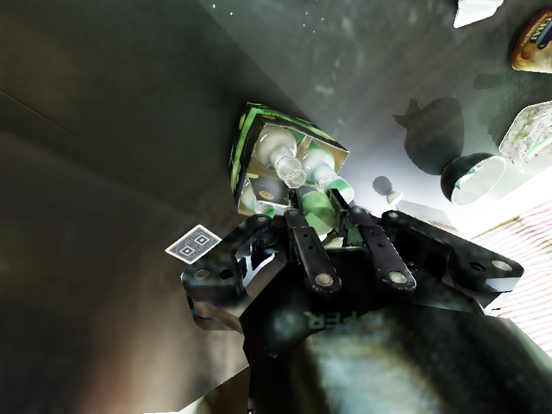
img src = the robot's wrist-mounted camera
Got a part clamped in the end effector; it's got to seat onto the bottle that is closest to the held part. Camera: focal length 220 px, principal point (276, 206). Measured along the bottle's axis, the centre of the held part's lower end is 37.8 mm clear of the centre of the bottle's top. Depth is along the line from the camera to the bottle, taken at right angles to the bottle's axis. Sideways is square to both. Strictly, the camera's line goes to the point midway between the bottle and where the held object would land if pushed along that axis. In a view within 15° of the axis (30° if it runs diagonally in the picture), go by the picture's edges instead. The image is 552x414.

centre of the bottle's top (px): (295, 179)
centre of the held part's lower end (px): (313, 205)
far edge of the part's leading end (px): (320, 216)
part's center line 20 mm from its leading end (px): (318, 220)
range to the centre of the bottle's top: 19.9 cm
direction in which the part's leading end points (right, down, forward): [-0.01, -0.52, 0.86]
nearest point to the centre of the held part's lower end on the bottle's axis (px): (312, 203)
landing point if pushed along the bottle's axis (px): (296, 181)
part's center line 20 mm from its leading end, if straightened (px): (324, 222)

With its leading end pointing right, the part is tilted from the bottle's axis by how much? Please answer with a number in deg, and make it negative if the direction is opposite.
8.9

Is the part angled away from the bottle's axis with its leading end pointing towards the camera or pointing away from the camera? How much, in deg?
away, 13.1°

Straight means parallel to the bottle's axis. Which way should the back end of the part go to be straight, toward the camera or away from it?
Away from the camera, by 13.1°.

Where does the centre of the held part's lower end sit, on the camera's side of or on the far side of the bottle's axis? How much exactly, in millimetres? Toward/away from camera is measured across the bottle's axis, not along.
far side, 2.6 mm
